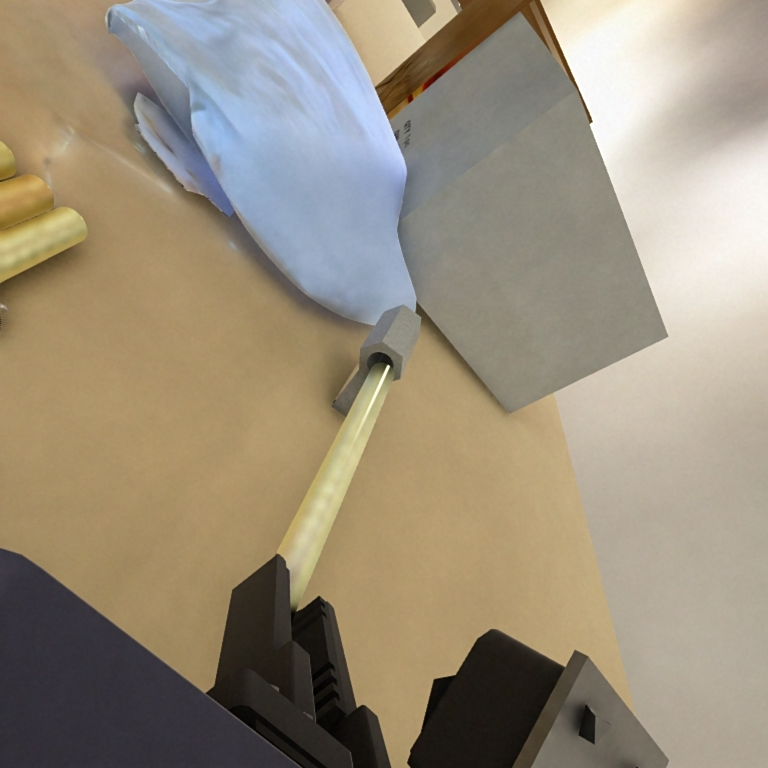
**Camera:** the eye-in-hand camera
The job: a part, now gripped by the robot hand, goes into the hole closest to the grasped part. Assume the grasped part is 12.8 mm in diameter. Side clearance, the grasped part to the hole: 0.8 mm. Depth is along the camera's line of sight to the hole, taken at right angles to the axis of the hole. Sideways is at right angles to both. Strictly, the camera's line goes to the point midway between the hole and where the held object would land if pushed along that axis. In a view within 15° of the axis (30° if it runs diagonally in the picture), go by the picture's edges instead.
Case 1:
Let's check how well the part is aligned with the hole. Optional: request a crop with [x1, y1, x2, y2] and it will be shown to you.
[330, 330, 440, 440]
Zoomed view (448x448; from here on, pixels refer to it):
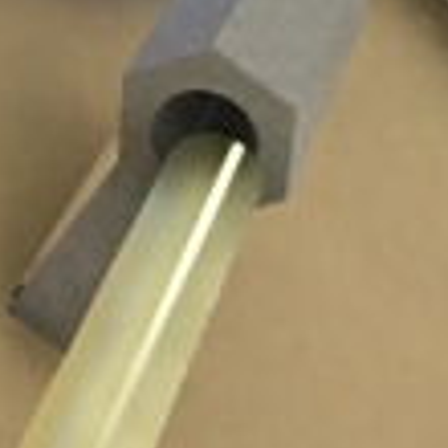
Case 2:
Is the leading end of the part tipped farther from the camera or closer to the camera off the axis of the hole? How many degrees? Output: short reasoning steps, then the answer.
If it were straight, the part would be seen about 32° from end-on
It's seen about 31° from end-on
Its rear end leans 32 - 31 = 1° closer to the camera, so its leading end points farther from the camera
So: 1° farther
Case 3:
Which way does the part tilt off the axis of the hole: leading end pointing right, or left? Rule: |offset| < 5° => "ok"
ok
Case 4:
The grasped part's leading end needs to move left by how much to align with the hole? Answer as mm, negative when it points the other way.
+3.3
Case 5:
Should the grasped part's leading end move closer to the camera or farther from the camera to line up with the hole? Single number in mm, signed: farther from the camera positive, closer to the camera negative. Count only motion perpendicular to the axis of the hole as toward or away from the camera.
-4.0
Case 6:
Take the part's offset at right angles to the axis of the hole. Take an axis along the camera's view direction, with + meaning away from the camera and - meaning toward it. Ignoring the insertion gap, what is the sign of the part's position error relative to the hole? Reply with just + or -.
+
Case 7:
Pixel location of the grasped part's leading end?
(213, 177)
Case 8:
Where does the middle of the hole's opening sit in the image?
(204, 140)
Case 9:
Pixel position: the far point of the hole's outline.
(182, 182)
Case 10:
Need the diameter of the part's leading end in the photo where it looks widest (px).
99
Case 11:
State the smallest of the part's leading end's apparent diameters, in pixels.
84
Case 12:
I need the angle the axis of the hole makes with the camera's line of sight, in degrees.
32
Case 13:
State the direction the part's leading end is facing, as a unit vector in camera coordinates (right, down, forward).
[0.22, -0.49, 0.85]
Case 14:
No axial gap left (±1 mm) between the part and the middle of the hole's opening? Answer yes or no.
Yes
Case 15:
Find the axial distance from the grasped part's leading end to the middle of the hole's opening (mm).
0.6
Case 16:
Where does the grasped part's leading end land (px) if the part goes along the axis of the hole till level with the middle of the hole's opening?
(214, 175)
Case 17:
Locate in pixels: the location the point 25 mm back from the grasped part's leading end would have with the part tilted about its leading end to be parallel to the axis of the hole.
(161, 278)
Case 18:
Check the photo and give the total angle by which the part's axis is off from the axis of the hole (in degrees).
2
